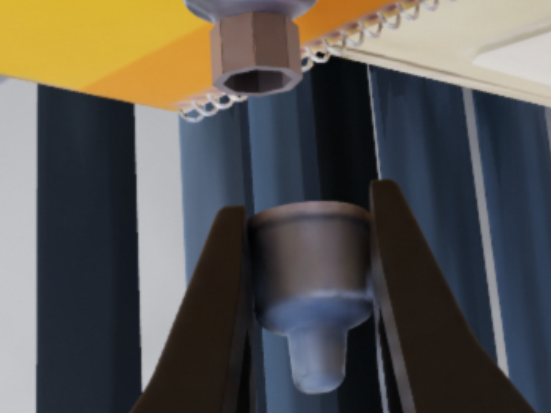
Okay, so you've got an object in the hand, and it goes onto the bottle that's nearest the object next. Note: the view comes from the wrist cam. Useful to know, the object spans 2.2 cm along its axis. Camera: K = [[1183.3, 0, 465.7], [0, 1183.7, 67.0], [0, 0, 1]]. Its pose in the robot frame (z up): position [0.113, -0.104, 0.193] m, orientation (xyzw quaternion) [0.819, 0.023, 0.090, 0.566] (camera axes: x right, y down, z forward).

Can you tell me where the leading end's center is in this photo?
[307, 223]
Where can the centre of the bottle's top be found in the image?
[257, 82]
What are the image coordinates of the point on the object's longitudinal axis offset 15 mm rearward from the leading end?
[315, 334]
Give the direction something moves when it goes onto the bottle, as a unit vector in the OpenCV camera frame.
[-0.12, -0.93, 0.34]
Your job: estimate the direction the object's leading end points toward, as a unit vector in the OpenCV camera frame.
[-0.13, -0.88, 0.46]
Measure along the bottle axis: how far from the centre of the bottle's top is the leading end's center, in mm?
23.0 mm
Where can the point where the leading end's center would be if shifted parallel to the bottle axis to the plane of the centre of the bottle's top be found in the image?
[295, 62]
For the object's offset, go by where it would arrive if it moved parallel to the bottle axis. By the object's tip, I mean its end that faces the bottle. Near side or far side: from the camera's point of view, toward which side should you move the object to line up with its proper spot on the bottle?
Far side
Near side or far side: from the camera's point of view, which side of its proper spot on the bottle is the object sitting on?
Near side
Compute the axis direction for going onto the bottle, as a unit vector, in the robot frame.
[0.00, 0.00, -1.00]
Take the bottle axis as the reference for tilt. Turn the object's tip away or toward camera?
toward
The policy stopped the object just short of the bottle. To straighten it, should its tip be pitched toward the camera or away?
Its tip should be pitched toward the camera.
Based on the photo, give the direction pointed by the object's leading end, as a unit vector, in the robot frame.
[0.01, -0.13, -0.99]
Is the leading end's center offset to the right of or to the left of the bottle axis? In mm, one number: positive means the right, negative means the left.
5.5
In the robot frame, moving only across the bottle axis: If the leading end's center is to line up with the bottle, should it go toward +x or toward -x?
-x
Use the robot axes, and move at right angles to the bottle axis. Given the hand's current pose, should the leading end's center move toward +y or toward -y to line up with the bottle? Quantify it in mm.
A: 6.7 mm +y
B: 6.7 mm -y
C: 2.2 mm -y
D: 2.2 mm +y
B
